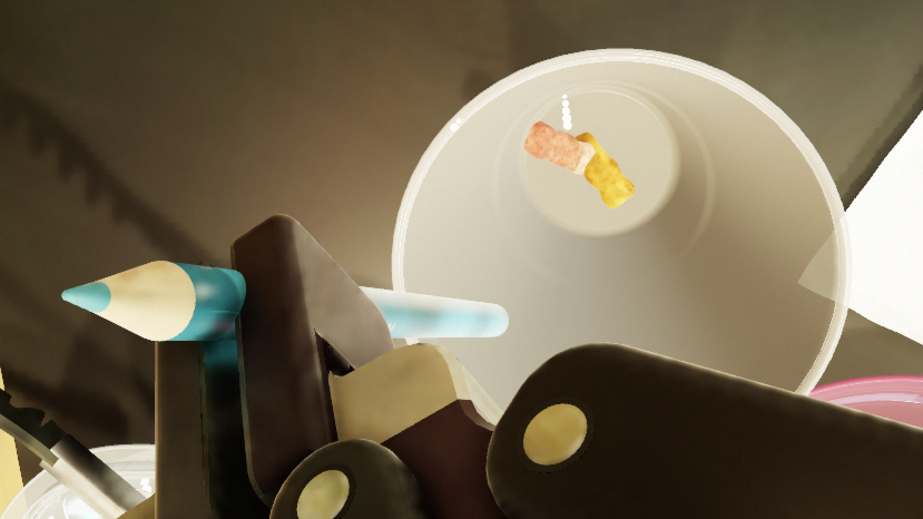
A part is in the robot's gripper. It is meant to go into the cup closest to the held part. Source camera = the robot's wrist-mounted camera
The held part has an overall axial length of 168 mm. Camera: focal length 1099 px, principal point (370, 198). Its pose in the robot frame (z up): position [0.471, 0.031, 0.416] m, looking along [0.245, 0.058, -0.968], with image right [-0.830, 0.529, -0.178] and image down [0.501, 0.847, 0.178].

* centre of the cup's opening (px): (613, 275)
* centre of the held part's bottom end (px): (493, 320)
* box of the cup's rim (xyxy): [402, 59, 841, 476]
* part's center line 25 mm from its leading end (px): (468, 318)
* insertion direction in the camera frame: [0.18, -0.18, 0.97]
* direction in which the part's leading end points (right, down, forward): [0.31, 0.12, 0.95]
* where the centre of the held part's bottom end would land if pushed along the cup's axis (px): (494, 316)
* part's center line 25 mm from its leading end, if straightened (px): (485, 355)
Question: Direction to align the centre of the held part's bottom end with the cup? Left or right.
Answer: right
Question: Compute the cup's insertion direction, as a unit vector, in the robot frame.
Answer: [0.00, 0.00, -1.00]
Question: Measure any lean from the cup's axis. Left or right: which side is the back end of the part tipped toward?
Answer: Left
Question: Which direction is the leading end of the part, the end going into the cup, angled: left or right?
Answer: right
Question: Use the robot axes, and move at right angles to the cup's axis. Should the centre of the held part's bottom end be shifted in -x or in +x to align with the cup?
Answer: -x
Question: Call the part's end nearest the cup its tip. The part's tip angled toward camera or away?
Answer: away
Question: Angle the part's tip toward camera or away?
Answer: toward
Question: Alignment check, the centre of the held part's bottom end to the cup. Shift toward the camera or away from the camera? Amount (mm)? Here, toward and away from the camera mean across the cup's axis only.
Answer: toward, 11.7 mm
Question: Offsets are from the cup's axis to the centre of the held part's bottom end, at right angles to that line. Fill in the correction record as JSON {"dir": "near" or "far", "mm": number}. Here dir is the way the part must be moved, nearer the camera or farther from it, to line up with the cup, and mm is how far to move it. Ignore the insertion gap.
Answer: {"dir": "near", "mm": 11.7}
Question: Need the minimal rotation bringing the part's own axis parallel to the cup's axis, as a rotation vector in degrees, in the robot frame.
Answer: [-18, 2, 0]
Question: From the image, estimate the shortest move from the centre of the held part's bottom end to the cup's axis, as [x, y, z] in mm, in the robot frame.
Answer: [-27.5, 4.7, 0.0]
